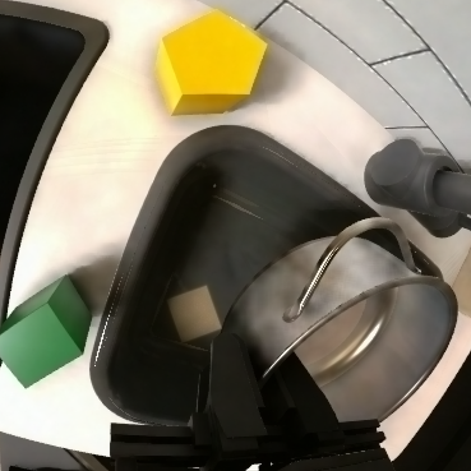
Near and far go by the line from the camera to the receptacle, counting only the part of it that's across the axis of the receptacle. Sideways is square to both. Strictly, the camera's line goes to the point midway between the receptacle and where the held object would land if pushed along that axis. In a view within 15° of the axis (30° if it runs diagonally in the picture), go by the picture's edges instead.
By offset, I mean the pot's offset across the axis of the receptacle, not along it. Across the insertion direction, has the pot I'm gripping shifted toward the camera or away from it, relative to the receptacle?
It has shifted toward the camera.

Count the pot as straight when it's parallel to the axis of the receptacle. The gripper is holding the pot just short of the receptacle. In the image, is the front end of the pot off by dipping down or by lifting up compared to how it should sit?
up

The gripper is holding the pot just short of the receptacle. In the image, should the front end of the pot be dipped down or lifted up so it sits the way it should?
down

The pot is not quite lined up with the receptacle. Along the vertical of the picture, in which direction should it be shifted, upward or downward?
Downward

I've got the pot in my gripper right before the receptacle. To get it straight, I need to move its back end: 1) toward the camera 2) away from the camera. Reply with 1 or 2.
1

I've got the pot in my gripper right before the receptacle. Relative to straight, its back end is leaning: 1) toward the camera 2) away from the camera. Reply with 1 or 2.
2

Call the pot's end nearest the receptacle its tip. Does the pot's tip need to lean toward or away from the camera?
It needs to lean away from the camera.
